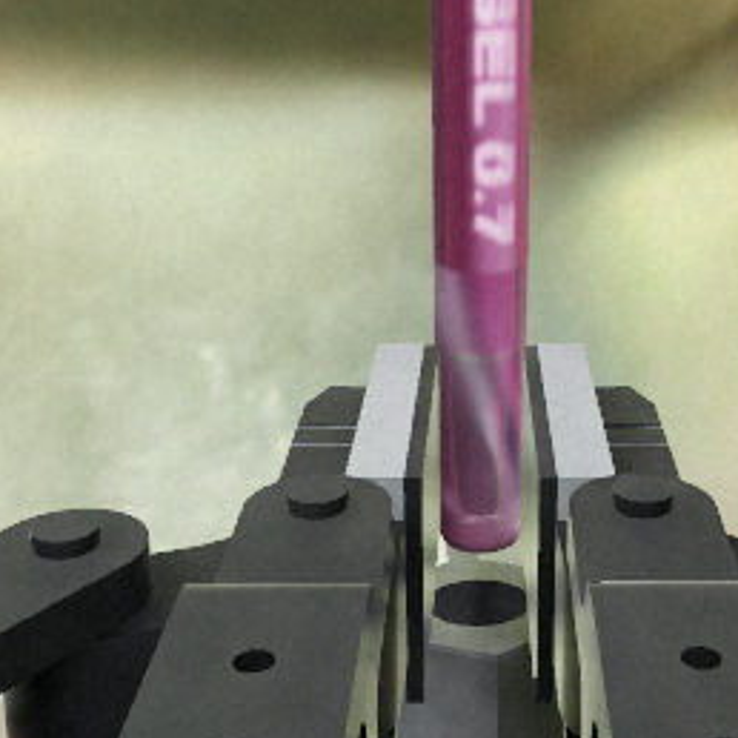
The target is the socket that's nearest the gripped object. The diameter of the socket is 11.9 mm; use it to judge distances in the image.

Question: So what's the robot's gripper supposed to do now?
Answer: Swing the gripped object's rear end 7.0° to the far side, pivoting on its leading end. Shift the gripped object 1.9 mm to the near side. Then guide it straight in.
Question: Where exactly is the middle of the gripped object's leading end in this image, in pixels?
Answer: (480, 538)
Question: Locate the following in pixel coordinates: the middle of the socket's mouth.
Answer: (478, 602)
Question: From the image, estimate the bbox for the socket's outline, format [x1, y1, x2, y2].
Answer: [426, 579, 530, 626]
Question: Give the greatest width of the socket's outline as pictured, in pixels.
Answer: 105
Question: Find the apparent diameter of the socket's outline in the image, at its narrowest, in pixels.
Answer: 47
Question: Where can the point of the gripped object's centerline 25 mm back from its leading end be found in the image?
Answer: (481, 335)
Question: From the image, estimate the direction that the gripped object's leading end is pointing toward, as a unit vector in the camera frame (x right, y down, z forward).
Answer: [-0.02, 0.95, 0.32]
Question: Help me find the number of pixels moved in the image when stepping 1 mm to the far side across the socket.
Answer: 4.0
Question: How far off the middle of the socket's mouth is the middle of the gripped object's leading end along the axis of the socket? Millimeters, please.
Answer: 6.9 mm
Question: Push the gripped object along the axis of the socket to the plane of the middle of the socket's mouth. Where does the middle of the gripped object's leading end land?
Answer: (480, 594)
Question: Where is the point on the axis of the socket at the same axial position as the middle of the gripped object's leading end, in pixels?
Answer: (478, 545)
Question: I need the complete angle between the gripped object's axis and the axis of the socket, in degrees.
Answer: 7.0
